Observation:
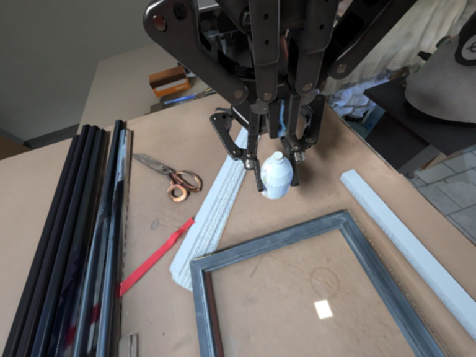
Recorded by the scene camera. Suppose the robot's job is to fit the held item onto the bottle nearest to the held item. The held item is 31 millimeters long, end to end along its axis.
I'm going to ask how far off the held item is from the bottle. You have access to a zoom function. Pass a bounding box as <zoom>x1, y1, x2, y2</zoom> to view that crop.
<zoom>220, 90, 330, 200</zoom>
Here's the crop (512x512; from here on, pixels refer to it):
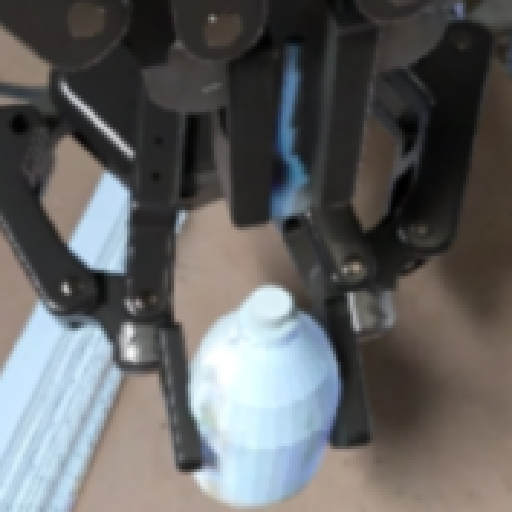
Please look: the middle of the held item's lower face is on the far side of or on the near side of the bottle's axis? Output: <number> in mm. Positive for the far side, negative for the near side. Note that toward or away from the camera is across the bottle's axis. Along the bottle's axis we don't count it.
7.9
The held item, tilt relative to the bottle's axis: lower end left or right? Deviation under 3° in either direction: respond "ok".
ok
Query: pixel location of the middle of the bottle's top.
(270,302)
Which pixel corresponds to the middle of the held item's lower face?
(283,191)
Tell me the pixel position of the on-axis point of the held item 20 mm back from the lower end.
(291,103)
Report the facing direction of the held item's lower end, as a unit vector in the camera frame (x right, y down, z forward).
[0.15, 0.51, 0.85]
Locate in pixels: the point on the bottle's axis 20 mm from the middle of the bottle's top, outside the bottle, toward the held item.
(277,237)
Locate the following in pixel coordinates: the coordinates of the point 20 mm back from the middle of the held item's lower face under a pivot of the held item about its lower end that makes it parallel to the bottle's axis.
(292,103)
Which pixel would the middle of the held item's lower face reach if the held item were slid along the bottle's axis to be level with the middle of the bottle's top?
(274,274)
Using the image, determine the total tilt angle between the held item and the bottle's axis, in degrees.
1°
